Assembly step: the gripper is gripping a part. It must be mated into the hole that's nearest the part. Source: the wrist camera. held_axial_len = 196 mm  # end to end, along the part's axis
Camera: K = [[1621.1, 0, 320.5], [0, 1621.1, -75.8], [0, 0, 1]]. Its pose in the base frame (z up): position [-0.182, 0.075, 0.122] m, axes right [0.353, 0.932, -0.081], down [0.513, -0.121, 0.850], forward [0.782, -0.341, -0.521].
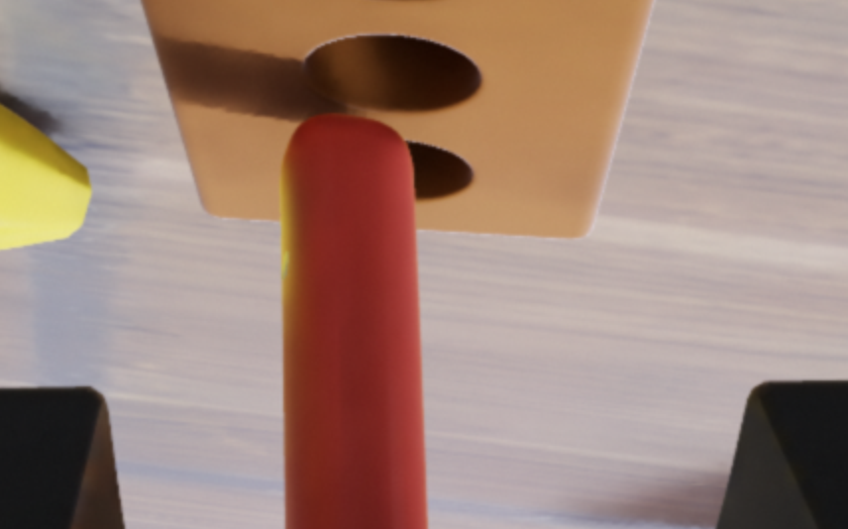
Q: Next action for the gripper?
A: Tilt the part's rear end 10 deg farther from the camera, pivoting on its leading end. Move the part 4.8 mm right and 6.9 mm closer to the camera. Then slide it straight in.
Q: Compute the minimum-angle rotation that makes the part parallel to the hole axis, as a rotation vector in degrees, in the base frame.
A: [4, 9, 0]
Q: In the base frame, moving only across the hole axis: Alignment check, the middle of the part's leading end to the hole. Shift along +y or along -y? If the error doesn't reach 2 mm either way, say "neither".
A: +y
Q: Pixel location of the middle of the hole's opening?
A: x=391, y=75
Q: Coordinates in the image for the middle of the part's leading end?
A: x=345, y=131
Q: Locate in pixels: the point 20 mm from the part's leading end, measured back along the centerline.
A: x=335, y=286
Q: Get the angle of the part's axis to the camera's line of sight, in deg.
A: 56
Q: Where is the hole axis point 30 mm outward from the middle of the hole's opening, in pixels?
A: x=374, y=336
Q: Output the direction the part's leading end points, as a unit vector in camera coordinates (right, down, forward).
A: [0.06, -0.75, 0.66]
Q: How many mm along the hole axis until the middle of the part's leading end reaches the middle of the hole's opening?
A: 4.2 mm
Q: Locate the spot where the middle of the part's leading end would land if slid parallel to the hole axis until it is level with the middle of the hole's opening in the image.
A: x=347, y=98
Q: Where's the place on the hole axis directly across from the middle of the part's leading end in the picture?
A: x=389, y=109
